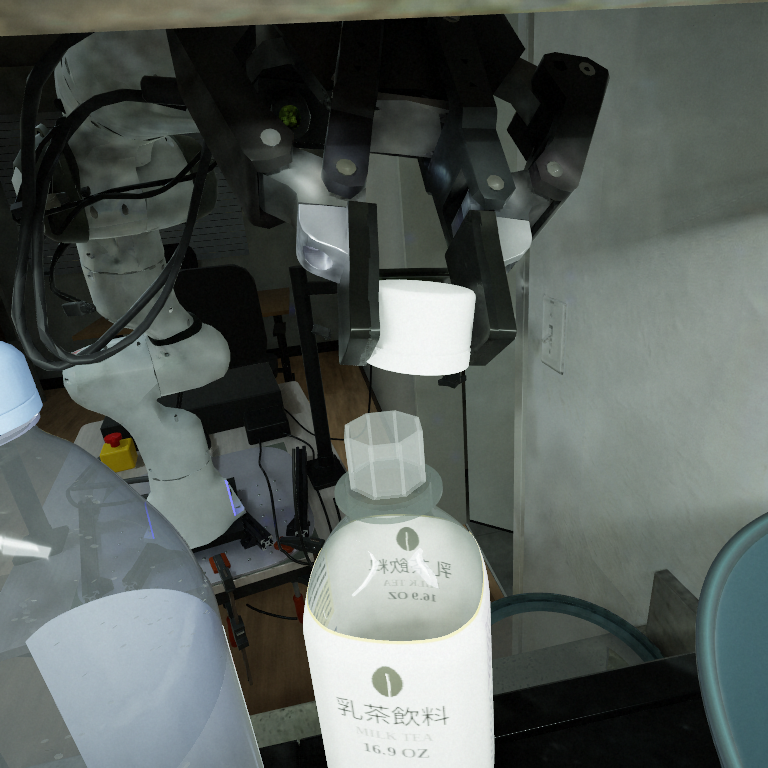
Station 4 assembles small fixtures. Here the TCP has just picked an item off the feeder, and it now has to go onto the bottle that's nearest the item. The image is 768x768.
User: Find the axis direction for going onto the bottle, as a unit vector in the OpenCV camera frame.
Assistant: [0.08, 0.92, 0.38]
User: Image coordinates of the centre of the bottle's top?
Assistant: [382, 427]
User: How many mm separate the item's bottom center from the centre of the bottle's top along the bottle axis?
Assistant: 20.2 mm
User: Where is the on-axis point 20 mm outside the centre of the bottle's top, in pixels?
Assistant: [376, 362]
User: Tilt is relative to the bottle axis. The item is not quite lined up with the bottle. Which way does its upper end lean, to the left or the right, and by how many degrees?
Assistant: To the right, 9°
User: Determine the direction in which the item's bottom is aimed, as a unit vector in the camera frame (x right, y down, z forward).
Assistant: [-0.07, 0.95, 0.31]
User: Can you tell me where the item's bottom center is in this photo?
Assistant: [414, 359]
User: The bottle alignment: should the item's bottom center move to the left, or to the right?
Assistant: left
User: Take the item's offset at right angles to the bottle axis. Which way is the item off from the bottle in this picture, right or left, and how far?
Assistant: Right, 10.7 mm
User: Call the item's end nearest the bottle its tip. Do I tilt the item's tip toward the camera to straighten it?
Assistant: No.
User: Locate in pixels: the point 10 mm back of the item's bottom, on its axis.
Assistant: [418, 323]
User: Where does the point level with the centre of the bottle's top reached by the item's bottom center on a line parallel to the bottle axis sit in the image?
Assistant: [419, 425]
